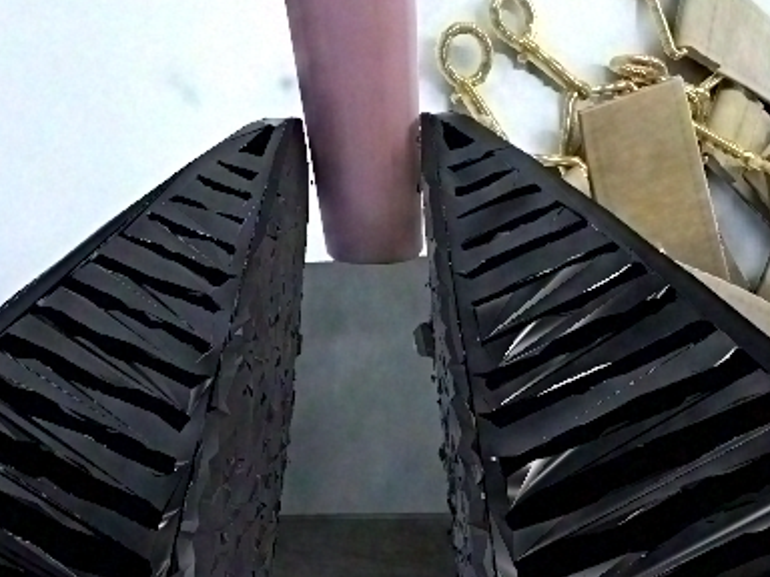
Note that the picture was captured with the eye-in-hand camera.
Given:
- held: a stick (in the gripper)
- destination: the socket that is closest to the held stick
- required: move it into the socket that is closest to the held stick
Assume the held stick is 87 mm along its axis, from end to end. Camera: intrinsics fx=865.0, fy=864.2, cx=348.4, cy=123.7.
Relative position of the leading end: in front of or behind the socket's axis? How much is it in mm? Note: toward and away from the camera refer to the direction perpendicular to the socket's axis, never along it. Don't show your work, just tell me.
in front, 1.2 mm
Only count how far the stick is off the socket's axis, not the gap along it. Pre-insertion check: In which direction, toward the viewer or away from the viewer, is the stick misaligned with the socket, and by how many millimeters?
Toward the viewer, 1.2 mm
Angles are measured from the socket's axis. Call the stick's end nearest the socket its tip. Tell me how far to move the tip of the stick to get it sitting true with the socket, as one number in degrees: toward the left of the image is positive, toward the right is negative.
-5°
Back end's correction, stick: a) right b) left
b
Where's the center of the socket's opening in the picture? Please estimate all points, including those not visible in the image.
(455, 337)
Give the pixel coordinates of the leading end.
(375, 252)
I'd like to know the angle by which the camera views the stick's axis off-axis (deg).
35 degrees
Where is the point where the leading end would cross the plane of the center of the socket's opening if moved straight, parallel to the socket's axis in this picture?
(402, 355)
